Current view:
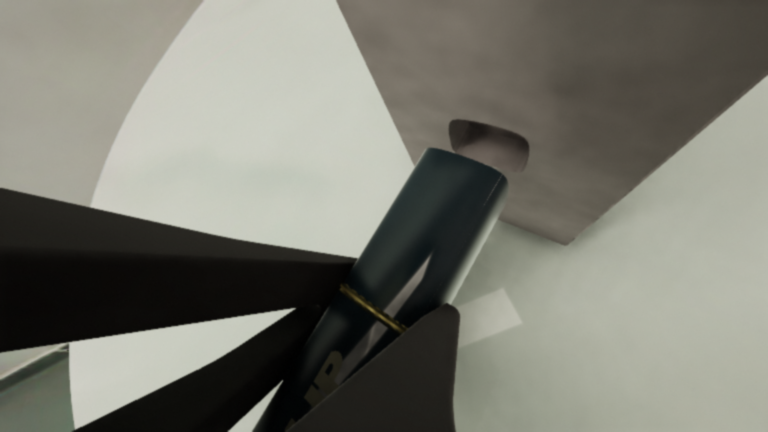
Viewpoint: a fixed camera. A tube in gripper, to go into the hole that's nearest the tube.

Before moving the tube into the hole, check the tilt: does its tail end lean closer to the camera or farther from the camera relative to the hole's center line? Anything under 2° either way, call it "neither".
neither

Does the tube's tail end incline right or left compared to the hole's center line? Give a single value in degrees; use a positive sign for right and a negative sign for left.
-2

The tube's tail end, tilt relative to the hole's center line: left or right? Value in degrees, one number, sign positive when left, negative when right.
2

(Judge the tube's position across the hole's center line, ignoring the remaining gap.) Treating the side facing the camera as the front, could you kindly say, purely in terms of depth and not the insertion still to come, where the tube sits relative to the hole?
In front of it

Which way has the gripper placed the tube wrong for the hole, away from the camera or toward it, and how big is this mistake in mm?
Toward the camera, 7.3 mm.
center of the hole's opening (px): [486, 146]
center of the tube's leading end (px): [465, 175]
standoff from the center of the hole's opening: 13.1 mm
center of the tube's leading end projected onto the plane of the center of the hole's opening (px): [488, 130]
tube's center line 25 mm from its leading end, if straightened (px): [417, 267]
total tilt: 3°
